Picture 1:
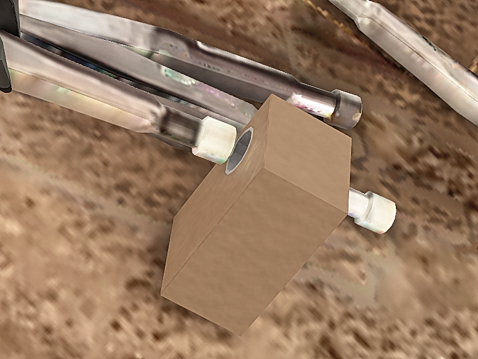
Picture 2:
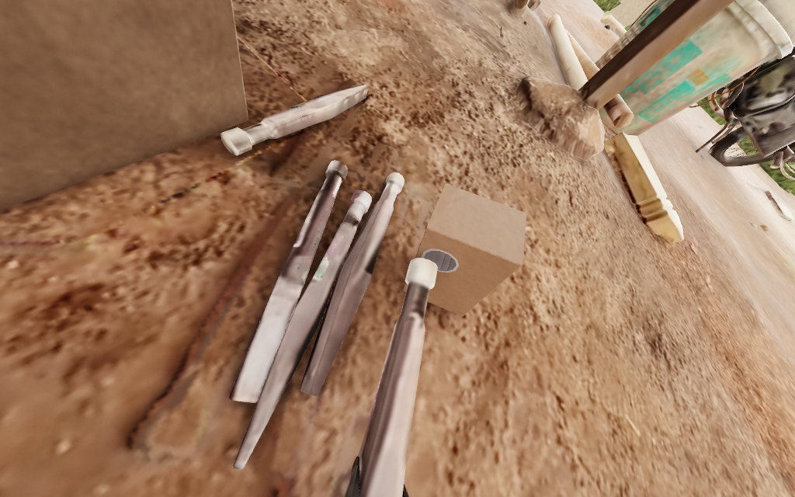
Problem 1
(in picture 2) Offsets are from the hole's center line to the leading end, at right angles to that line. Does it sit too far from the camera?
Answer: Yes.
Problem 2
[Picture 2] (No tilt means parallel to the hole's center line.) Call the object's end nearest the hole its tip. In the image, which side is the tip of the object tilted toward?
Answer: Left
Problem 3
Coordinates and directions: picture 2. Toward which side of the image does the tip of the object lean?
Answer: Left
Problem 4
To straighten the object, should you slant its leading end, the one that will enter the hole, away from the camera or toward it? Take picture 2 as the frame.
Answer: away
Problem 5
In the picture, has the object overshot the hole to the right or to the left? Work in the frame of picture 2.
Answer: It has overshot to the left.
